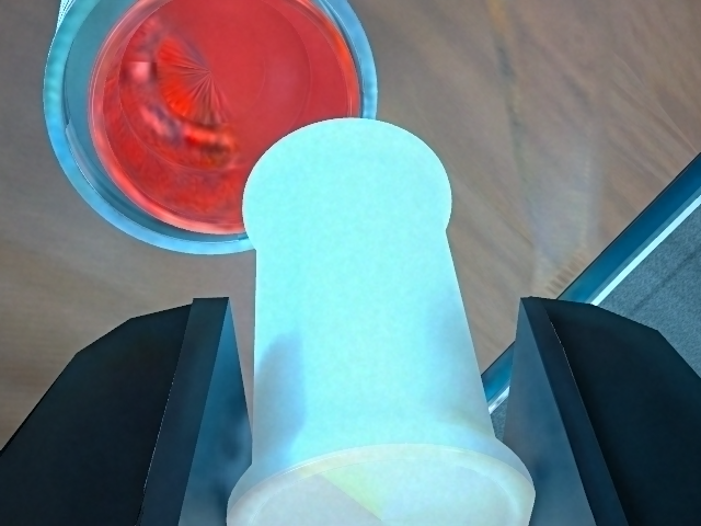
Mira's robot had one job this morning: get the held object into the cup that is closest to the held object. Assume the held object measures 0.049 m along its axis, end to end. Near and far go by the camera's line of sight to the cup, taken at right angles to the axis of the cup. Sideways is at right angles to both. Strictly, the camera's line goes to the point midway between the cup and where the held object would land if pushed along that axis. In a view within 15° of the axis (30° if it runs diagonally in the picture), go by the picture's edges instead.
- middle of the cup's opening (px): (231, 117)
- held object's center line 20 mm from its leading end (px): (358, 307)
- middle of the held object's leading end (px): (347, 204)

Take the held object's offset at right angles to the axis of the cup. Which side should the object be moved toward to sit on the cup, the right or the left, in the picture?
left

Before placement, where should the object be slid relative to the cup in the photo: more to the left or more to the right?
It should be slid more to the left.

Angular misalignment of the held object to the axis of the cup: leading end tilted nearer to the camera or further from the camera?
nearer

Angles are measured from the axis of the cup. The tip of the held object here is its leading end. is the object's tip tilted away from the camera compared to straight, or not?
no
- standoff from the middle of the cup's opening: 0.0342 m

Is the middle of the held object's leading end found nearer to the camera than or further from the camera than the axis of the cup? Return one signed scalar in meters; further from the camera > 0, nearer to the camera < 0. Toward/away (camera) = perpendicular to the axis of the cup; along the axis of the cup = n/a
0.0059

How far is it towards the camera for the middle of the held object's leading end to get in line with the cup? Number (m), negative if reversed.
0.0059

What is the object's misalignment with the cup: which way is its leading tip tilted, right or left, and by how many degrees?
Right, 15 degrees

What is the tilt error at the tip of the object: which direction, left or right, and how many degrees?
Right, 15°
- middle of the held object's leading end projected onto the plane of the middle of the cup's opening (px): (293, 119)
